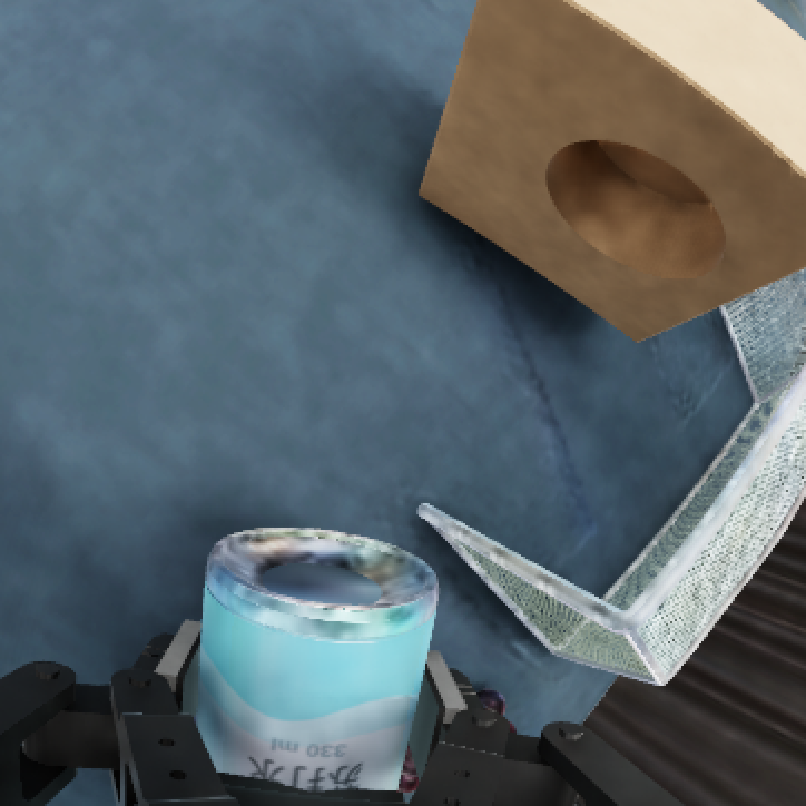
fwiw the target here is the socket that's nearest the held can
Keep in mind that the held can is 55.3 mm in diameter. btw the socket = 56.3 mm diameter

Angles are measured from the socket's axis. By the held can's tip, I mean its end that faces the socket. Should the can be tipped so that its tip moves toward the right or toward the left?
Its tip should move toward the right.

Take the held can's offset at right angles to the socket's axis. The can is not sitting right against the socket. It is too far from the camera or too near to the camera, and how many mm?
Too near to the camera, by 4.1 mm.

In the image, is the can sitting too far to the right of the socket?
No

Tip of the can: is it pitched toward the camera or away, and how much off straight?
Toward, 15°

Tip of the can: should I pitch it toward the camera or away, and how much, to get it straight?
Away, 15°
